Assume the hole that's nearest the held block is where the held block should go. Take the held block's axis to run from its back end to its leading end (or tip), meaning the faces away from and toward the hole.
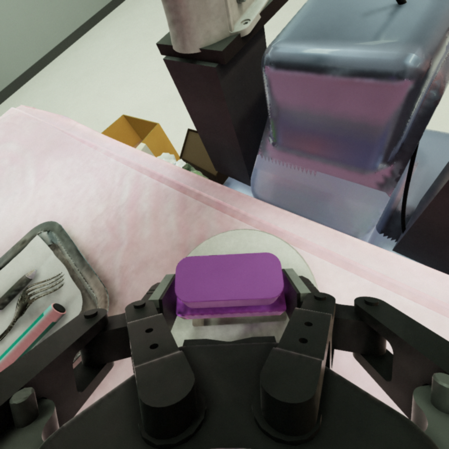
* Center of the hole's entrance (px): (236, 298)
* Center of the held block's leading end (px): (230, 291)
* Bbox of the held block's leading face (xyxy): [181, 266, 282, 319]
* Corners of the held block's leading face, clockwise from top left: (183, 271), (275, 266), (282, 315), (181, 319)
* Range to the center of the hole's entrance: 17.6 cm
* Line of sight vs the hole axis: 18 degrees
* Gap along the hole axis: 1.16 cm
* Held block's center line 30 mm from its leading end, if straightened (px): (216, 279)
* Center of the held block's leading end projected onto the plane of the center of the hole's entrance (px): (234, 295)
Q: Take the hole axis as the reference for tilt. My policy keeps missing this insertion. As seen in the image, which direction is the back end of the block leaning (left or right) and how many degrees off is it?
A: Right, 14 degrees
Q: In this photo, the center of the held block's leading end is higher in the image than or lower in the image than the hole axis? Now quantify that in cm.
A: Higher, 0.19 cm
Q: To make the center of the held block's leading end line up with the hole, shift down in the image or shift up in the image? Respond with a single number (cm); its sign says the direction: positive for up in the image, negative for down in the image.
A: -0.19
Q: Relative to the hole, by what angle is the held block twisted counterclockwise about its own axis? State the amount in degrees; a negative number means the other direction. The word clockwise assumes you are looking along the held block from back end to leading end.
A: 0
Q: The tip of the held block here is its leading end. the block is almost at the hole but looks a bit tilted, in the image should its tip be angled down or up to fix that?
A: its tip should be angled down.
